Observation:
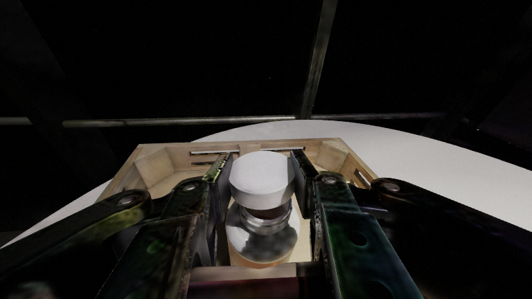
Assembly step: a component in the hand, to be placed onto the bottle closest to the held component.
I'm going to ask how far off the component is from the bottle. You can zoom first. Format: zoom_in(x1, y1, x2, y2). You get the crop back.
zoom_in(190, 150, 310, 270)
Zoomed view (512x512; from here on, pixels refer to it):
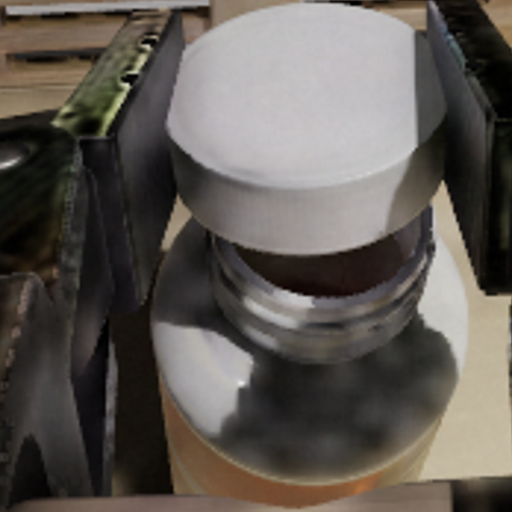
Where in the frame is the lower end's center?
x=309, y=141
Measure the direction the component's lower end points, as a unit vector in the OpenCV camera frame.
[0.04, 0.86, 0.52]
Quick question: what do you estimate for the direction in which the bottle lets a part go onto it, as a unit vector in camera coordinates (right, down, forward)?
[-0.08, 0.80, 0.60]
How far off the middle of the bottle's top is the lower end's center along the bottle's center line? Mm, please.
13.3 mm
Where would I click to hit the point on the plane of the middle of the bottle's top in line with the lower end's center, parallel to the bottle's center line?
x=304, y=199
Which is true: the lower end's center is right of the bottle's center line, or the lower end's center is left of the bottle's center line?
Left
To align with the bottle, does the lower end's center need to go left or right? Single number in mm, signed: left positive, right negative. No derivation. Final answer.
-2.9
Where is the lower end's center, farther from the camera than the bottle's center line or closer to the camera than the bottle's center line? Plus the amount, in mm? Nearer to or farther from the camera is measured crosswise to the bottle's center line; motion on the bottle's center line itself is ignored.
0.0 mm
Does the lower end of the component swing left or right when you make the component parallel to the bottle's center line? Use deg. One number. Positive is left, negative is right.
7
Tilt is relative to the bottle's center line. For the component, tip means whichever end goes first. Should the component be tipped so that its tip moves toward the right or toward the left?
Its tip should move toward the left.
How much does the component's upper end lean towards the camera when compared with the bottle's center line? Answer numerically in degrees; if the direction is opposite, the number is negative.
-5
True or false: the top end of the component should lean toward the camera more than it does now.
True
